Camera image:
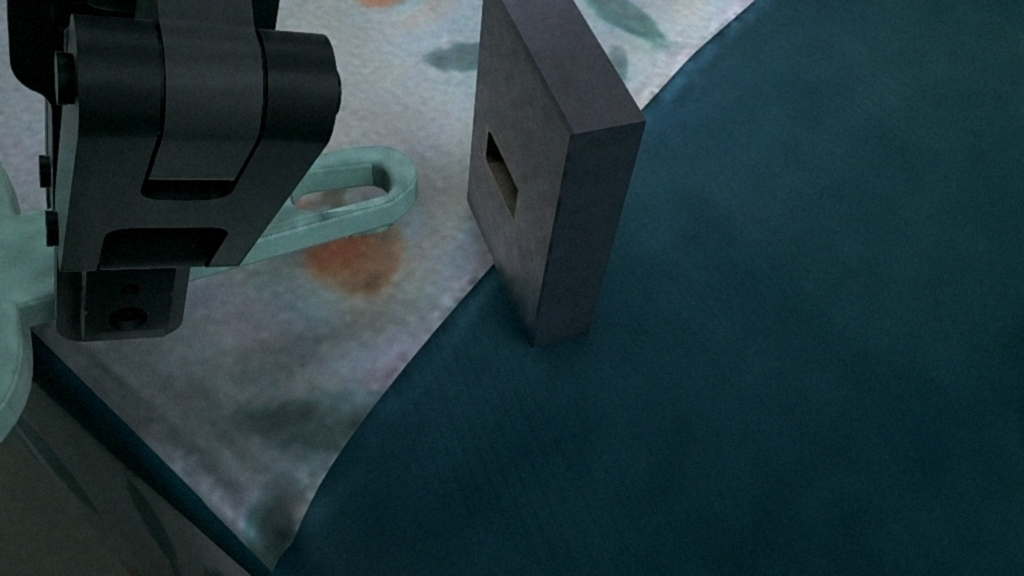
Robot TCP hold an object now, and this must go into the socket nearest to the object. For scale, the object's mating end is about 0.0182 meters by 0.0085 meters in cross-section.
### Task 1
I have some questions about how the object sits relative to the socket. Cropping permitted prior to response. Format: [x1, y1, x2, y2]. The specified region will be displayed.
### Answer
[250, 0, 570, 320]
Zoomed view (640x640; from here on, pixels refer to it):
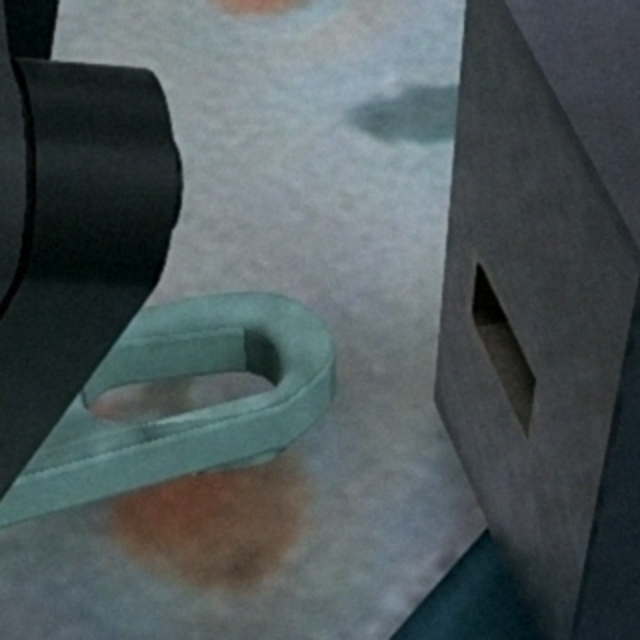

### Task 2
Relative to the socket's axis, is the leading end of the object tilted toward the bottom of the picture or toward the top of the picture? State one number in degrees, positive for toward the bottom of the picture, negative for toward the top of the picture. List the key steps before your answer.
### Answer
Leading end at x=333, y=351
20 mm back along its center line: x=147, y=391
If it were straight, that would be at x=146, y=387
The difference has a component of 4.8 px toward the bottom of the picture
At about 9.73 px/mm, that's 4.8 / 9.73 = 0.5 mm
Its tail end leans asin(0.5 / 20) = 1° that way, so its leading end points toward the top of the picture
Final answer: -1

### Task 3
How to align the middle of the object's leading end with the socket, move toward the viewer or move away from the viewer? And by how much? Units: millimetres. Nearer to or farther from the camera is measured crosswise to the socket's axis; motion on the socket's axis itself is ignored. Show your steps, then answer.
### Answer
Leading end at x=333, y=351, socket at x=502, y=346
Gap along the axis ≈ 19.7 mm
Pushed straight in, it lands at x=507, y=318
Its miss has a component of 10.4 px toward the viewer
Scale that way ≈ 2.61 px/mm
Offset = 10.4 / 2.61 = 4.0 mm
Final answer: 4.0 mm away

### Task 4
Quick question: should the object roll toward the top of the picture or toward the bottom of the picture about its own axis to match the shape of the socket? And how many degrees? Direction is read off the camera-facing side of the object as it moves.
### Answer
1 deg down
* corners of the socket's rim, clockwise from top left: x=477, y=254, x=536, y=379, x=527, y=440, x=470, y=316
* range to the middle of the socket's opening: 21.8 cm
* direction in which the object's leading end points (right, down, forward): [0.94, -0.24, 0.26]
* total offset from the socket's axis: 5.0 mm
